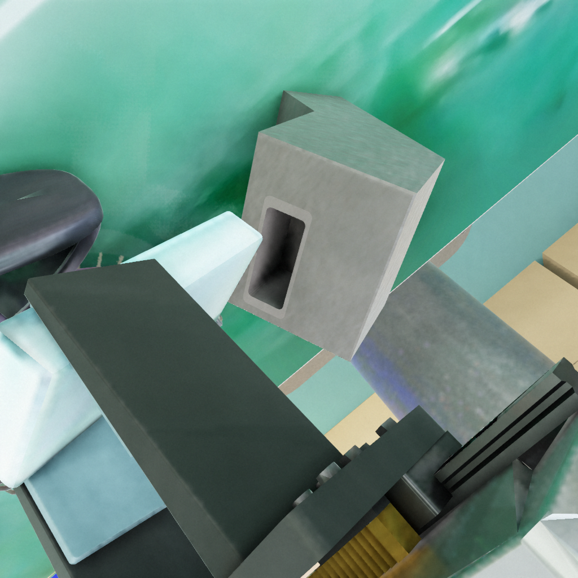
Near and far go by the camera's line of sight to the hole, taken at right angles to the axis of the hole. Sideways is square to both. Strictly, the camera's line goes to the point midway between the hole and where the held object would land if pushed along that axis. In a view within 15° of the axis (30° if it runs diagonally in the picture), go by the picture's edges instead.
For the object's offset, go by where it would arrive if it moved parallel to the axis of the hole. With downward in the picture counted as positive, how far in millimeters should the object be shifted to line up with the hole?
+10.1 mm
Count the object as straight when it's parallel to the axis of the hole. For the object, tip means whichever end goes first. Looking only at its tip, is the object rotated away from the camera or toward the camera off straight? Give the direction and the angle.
Away from the camera, 3.8°
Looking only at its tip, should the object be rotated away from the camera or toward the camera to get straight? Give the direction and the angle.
Toward the camera, 3.8°
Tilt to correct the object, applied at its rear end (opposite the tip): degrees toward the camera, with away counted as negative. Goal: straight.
-3.8°
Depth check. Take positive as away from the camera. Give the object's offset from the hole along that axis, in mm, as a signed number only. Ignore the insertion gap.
-8.9
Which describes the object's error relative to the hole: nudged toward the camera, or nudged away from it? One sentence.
It's nudged toward the camera.
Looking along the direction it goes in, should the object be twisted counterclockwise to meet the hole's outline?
Yes.
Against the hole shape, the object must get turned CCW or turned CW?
CCW
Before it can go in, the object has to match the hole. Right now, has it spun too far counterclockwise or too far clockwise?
clockwise
